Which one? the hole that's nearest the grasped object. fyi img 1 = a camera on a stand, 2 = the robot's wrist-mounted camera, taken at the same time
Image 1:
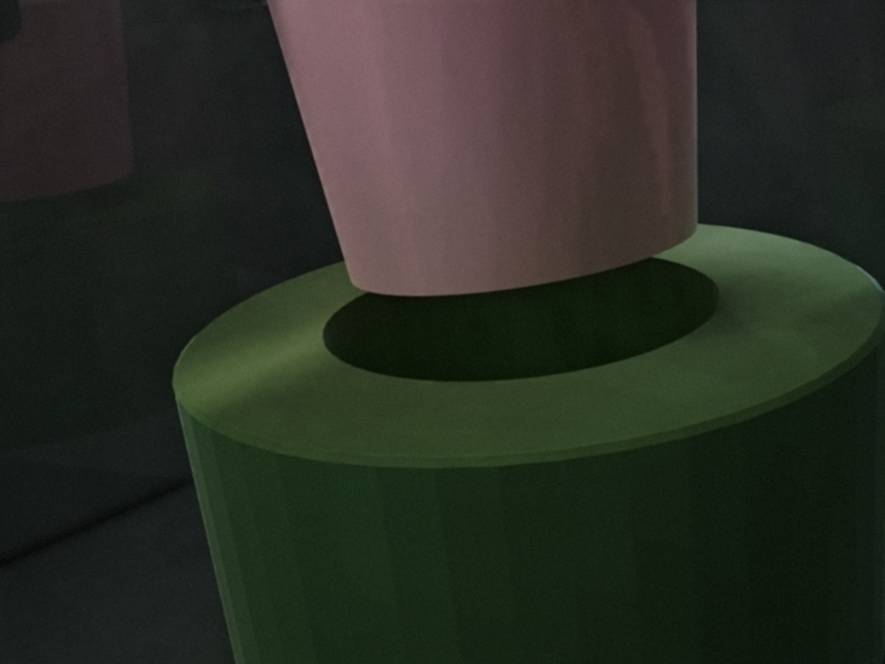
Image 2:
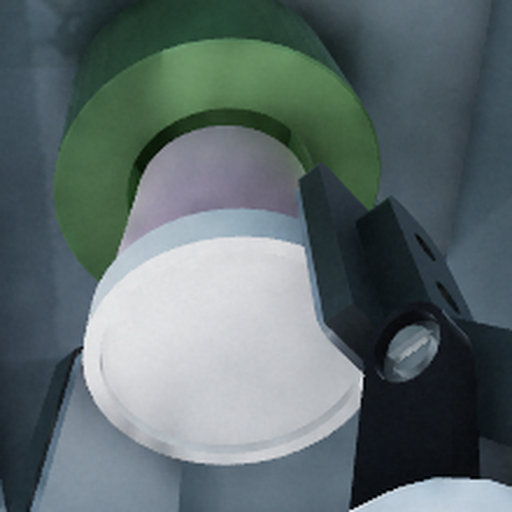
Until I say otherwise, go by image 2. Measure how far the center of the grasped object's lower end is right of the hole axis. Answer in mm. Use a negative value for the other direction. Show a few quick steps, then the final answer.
Leading end at (224, 201), hole at (222, 192)
Gap along the axis ≈ 7.1 mm
Pushed straight in, it lands at (220, 185)
Its miss has a component of 0.2 px left
Scale that way ≈ 3.77 px/mm
Offset = 0.2 / 3.77 = 0.1 mm
Answer: -0.1
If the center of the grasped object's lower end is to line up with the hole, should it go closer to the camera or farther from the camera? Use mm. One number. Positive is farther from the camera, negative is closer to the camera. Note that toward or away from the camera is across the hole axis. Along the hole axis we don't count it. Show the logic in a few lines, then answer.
Image 2: leading end at (224, 201), hole at (222, 192)
Image 1: leading end at (520, 247), hole at (517, 305)
Let g be the gap along the axis, d the offset away from image 2's camera, and s the offset to the right in image 2
s ≈ -0.1 mm
In image 2 it looks 2.4 mm out along the axis: 0.58 g + 0.81 d = 2.4
In image 1 it looks 7.3 mm out along the axis: 0.95 g - 0.25 d - 0.18 s = 7.3
Solving: g = 7.1 mm, d = -2.1 mm
Answer: +2.1
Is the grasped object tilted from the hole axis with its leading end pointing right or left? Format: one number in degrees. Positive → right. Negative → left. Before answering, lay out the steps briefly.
Leading end at (224, 201)
50 mm back along its center line: (235, 360)
If it were straight, that would be at (255, 360)
The difference has a component of 20.1 px left
At about 5.38 px/mm, that's 20.1 / 5.38 = 3.7 mm
Its tail end leans asin(3.7 / 50) = 4° that way, so its leading end points right
Answer: +4
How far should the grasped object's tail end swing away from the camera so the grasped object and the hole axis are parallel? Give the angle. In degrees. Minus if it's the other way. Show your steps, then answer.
Leading end at (224, 201)
50 mm back along its center line: (235, 360)
If it were straight, that would be at (255, 360)
The difference has a component of 4.7 px closer to the camera
At about 3.91 px/mm, that's 4.7 / 3.91 = 1.2 mm
Its tail end leans asin(1.2 / 50) = 1° that way, so its leading end points farther from the camera
Answer: +1
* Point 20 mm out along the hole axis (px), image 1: (500, 150)
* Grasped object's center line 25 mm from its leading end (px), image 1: (490, 47)
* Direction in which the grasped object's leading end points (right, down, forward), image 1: [0.17, 0.95, 0.26]
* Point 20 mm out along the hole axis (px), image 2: (232, 240)
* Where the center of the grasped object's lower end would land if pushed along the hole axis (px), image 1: (526, 300)
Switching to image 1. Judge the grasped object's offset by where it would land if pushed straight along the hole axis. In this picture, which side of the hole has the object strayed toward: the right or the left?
It has strayed toward the right.
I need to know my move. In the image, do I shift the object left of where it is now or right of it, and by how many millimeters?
Left of it, 1.2 mm
